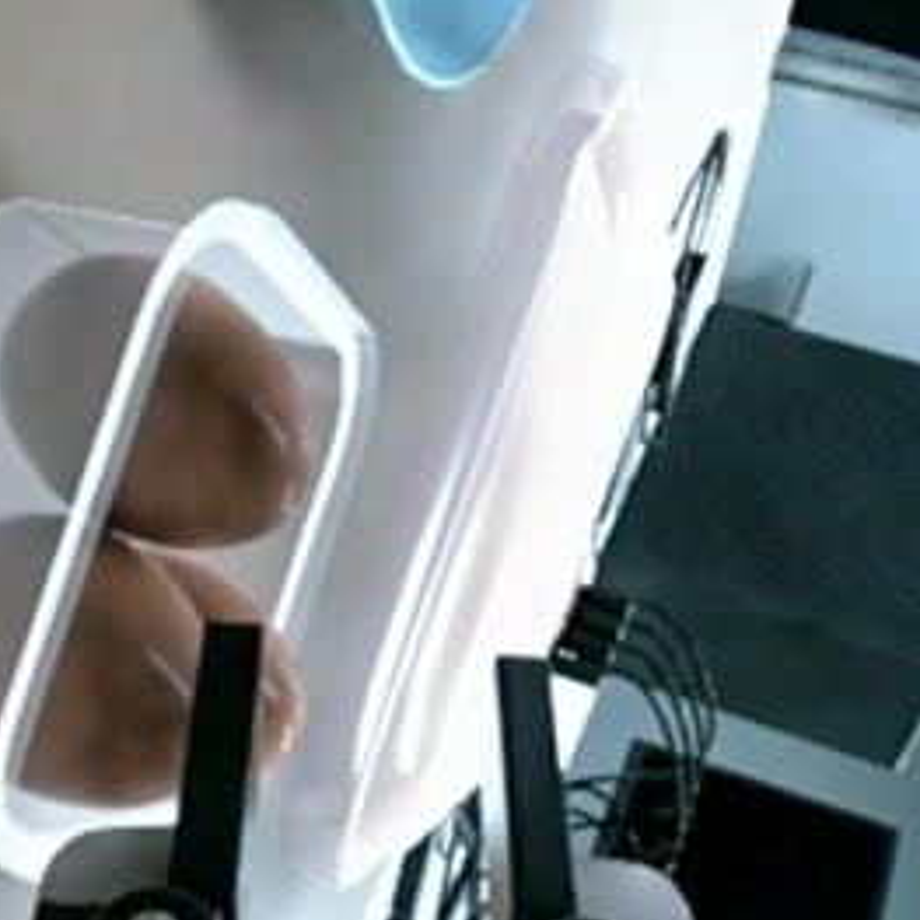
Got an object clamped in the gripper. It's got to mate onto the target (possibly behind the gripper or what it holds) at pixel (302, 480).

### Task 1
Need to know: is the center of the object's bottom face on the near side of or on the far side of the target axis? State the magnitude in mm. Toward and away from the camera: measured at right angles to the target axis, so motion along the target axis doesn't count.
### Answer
near side, 11 mm
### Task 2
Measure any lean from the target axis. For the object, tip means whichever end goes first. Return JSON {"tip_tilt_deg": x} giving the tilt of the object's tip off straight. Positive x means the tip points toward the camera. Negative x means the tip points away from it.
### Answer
{"tip_tilt_deg": 2}
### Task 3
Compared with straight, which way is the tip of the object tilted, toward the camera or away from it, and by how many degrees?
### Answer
Toward the camera, 2°
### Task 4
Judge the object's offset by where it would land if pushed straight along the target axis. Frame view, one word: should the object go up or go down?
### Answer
down
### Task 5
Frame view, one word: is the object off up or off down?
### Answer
up
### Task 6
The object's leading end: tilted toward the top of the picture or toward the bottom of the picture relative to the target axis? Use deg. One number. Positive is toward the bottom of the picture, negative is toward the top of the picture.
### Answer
-2
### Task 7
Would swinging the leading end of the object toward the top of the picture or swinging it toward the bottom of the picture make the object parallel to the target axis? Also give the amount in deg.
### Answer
down, 2°
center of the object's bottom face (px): [484, 493]
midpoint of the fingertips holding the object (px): [374, 704]
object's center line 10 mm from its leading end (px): [552, 517]
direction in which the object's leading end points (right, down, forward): [-0.92, -0.35, 0.17]
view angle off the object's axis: 81°
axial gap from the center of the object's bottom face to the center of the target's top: 29 mm
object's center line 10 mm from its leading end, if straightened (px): [552, 515]
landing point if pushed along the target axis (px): [291, 432]
